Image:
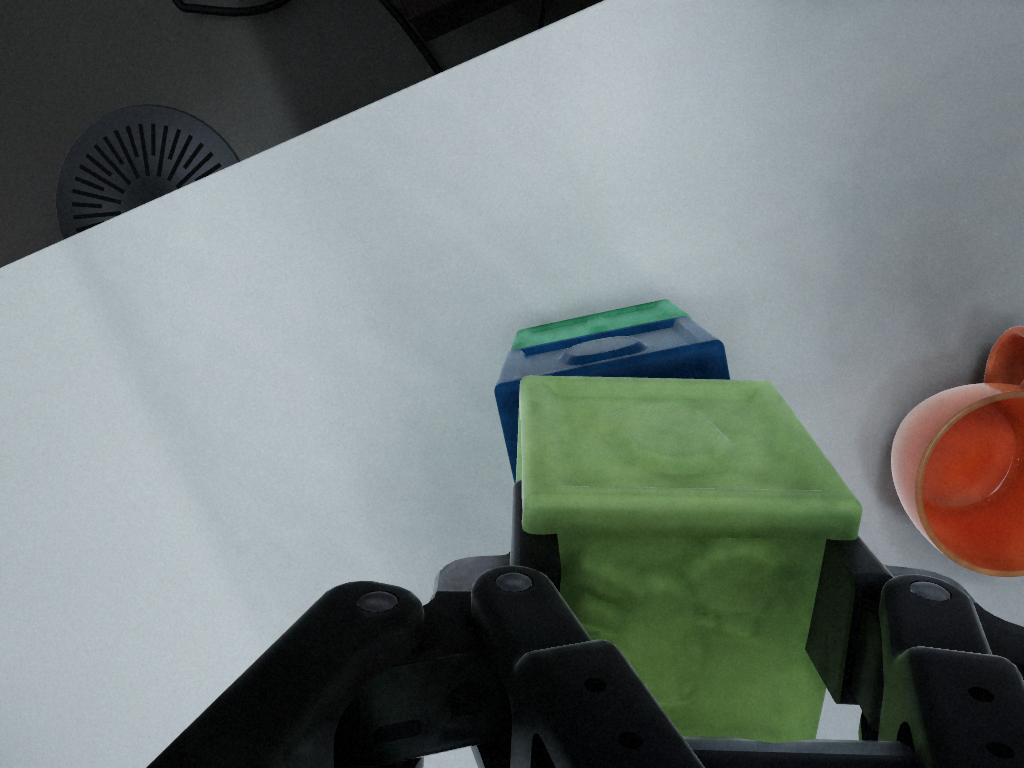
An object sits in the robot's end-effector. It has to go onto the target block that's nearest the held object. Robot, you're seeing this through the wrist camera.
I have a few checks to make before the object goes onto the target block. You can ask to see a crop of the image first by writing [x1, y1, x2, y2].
[420, 180, 860, 620]
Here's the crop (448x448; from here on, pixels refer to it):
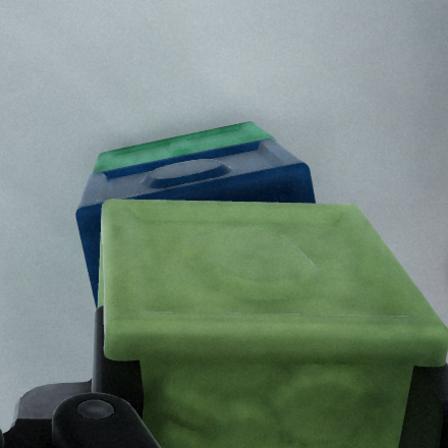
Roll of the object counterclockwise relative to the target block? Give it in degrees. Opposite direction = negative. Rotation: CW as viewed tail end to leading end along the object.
-14
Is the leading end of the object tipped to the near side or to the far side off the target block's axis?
Near side
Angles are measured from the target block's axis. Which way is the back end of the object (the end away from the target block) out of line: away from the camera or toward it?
Away from the camera
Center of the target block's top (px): [212, 301]
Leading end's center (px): [219, 312]
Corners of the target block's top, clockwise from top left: [73, 209], [310, 162], [349, 390], [121, 430]
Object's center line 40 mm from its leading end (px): [249, 421]
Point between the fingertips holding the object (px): [244, 350]
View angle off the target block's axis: 17 degrees
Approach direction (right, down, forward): [0.05, -0.19, 0.98]
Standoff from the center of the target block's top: 0.86 cm
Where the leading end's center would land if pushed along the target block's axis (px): [216, 301]
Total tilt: 12 degrees
